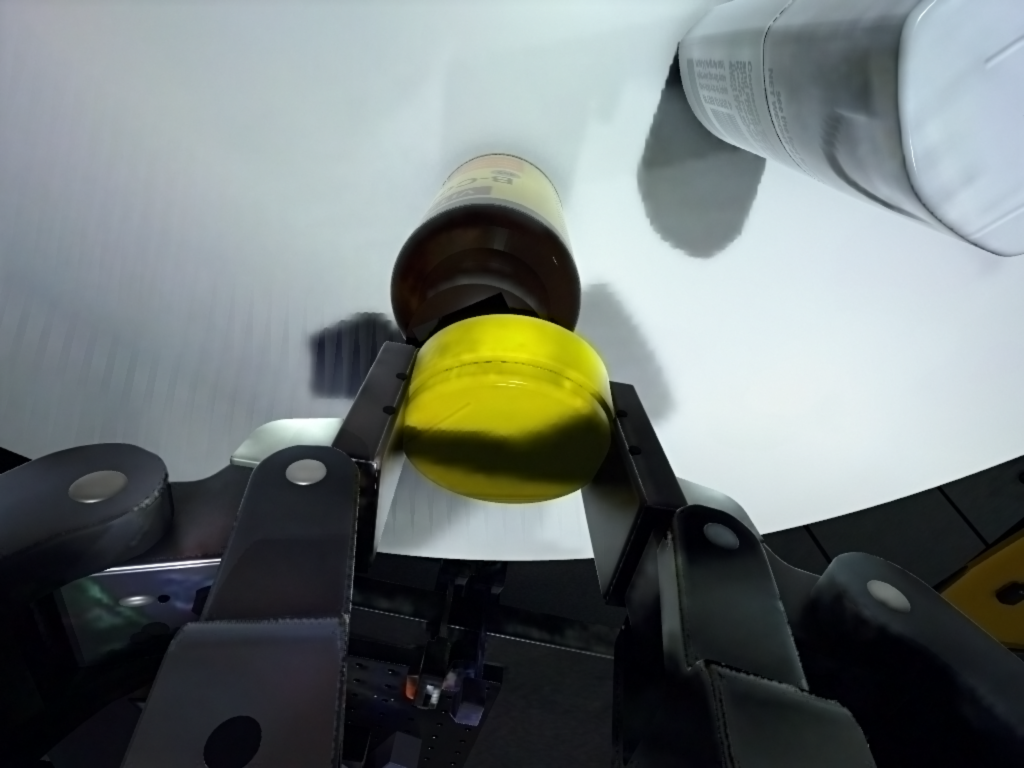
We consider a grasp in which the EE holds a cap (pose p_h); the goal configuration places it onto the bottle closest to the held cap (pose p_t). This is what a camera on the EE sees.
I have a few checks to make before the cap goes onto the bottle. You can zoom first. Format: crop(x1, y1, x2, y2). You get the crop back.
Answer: crop(370, 260, 710, 600)
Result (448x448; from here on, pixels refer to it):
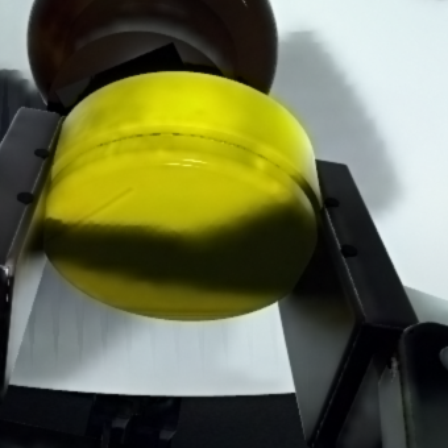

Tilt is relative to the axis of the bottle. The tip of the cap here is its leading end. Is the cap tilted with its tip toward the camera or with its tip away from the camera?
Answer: It's tilted 14° with its tip toward the camera.

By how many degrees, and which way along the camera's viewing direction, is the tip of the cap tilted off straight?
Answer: 14° toward the camera

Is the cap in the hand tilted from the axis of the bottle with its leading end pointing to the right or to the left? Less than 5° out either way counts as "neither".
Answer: neither

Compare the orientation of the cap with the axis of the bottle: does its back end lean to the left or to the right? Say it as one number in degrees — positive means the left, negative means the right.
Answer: 1

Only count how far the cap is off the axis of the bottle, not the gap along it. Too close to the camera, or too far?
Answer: Too far.

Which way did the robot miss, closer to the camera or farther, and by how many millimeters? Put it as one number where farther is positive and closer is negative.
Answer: +2.4 mm

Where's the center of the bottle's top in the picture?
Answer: [142, 121]

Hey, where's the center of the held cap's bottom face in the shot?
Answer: [184, 172]

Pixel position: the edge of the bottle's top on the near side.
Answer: [149, 30]

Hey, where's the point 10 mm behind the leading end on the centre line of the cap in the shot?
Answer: [178, 224]

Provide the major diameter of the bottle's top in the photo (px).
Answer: 193

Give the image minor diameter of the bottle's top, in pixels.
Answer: 167

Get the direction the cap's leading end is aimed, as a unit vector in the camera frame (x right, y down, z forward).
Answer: [0.07, -0.73, 0.68]

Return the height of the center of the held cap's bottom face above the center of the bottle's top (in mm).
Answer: 10.2

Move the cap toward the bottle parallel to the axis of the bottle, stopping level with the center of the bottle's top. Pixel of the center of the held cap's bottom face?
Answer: [185, 138]

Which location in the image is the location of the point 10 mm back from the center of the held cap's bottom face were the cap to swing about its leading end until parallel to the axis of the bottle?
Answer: [182, 212]
